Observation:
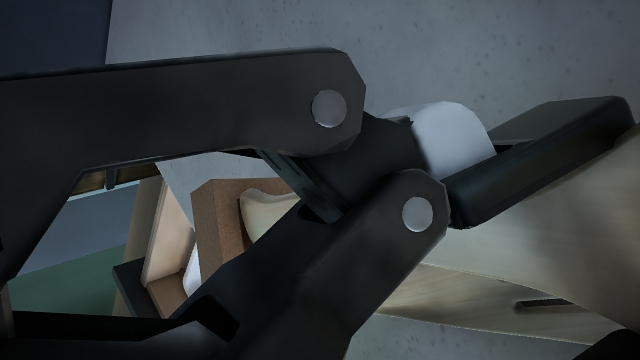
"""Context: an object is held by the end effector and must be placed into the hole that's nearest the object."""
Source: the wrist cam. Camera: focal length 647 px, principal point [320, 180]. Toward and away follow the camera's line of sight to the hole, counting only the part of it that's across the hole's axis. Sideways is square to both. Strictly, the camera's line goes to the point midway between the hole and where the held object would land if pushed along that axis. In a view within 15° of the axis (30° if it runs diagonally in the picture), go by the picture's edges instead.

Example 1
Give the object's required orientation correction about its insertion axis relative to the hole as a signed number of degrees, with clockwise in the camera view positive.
15°
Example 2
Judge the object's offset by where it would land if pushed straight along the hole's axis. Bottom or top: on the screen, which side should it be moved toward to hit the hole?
bottom
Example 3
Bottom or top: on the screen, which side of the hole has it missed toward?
top
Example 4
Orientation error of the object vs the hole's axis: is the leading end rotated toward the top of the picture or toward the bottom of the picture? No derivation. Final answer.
Up
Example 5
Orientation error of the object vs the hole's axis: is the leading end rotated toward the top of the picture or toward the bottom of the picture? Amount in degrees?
Up, 10°
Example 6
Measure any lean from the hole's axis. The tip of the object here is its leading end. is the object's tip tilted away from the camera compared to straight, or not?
yes
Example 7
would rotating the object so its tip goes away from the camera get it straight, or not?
no
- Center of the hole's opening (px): [247, 224]
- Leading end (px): [247, 218]
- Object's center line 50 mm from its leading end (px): [286, 222]
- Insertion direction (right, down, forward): [-0.52, 0.26, 0.81]
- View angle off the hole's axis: 28°
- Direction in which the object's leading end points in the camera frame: [-0.42, 0.02, 0.91]
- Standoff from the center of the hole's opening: 1.0 mm
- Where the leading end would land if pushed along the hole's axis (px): [247, 218]
